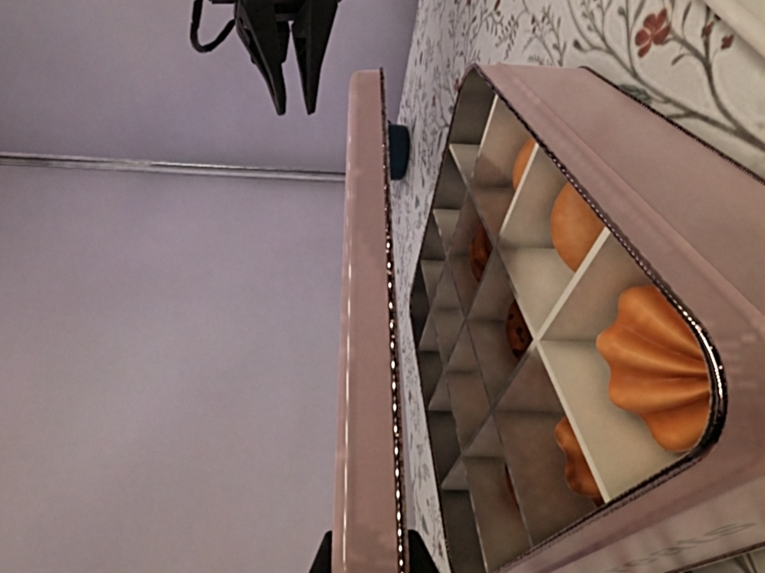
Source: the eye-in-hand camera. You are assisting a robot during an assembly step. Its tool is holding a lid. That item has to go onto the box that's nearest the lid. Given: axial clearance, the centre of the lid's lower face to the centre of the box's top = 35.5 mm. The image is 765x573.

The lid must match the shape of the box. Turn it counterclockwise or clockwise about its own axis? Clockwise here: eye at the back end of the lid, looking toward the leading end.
counterclockwise
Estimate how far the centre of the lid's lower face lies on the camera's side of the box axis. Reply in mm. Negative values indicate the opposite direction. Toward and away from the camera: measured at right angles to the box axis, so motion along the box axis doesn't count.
-7.3
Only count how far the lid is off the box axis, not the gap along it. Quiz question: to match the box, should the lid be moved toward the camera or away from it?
Toward it
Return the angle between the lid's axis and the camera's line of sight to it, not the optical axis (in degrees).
88°
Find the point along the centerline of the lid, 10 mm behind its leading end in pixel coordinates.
(363, 345)
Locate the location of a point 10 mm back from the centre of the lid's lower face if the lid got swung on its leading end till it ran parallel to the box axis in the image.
(363, 344)
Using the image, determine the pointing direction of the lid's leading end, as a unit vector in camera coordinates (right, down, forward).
[1.00, -0.01, -0.06]
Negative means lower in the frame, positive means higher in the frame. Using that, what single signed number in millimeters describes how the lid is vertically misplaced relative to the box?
-13.8 mm
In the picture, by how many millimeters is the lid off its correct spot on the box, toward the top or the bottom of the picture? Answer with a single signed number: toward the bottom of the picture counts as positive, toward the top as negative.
+13.8 mm
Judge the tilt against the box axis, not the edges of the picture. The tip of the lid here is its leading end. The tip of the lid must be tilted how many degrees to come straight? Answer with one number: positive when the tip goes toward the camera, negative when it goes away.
-6°
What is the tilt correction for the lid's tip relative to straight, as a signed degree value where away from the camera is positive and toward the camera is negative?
+6°
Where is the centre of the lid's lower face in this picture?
(384, 345)
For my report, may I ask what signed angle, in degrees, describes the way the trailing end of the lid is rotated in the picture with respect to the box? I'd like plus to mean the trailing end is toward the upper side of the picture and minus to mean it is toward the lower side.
-2°
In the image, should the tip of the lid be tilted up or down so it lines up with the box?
down
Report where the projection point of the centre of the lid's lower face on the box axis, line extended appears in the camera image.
(386, 315)
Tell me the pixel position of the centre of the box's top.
(461, 318)
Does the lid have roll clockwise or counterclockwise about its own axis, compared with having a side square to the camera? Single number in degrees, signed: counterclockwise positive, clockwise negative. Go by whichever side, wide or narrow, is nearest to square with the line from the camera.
20
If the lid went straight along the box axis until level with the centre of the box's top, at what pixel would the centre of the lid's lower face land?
(457, 347)
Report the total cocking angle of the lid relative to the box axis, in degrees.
6°
